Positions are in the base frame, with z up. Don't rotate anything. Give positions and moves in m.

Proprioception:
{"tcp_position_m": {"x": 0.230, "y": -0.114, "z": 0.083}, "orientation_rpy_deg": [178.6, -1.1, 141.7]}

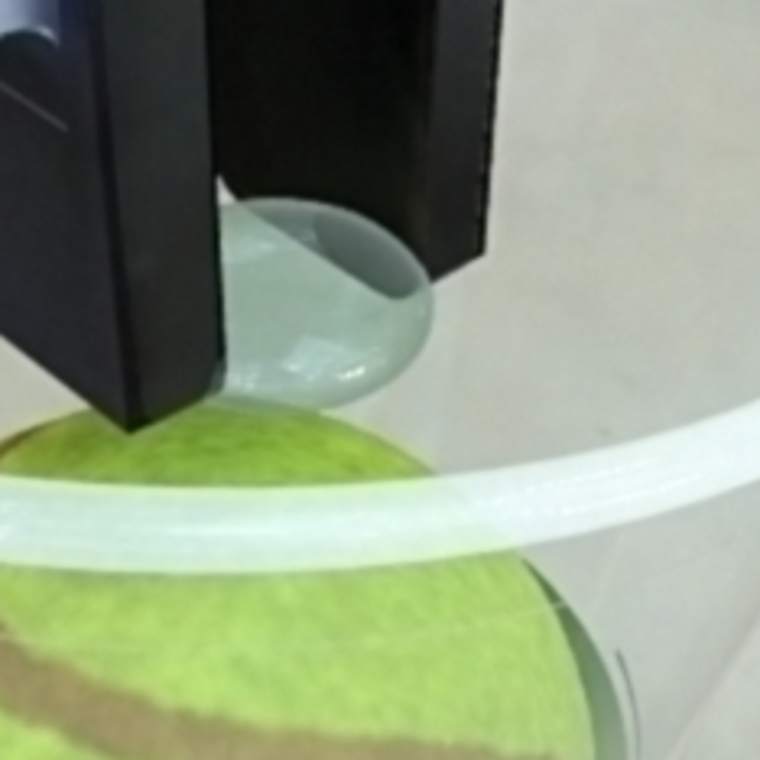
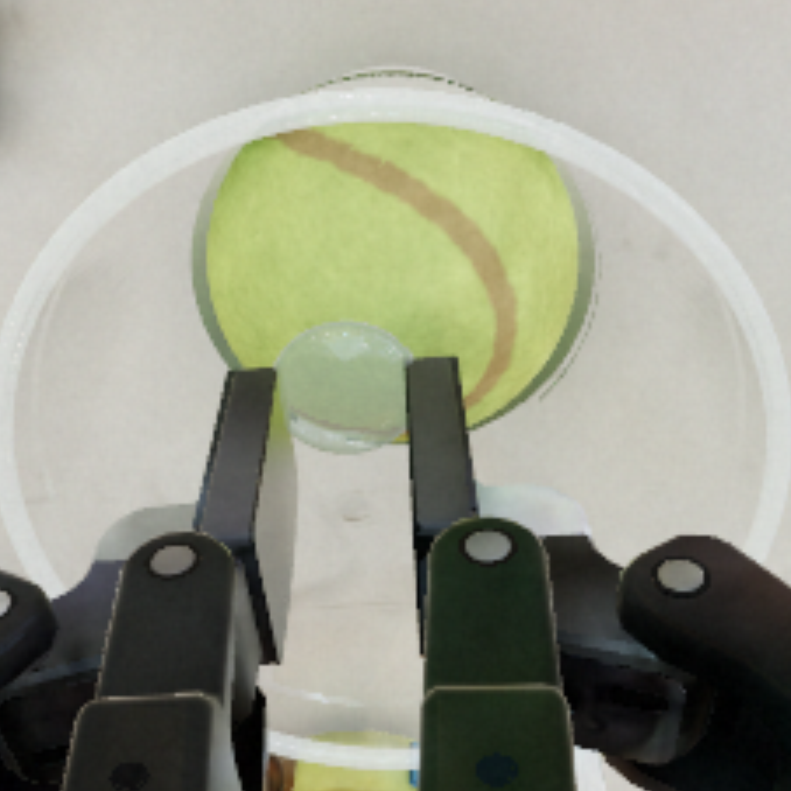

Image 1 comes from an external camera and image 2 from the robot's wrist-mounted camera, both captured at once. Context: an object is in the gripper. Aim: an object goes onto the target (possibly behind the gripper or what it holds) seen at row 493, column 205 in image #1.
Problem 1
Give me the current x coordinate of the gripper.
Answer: 0.230 m

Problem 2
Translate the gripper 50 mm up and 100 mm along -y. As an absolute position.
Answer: {"x": 0.230, "y": -0.214, "z": 0.133}
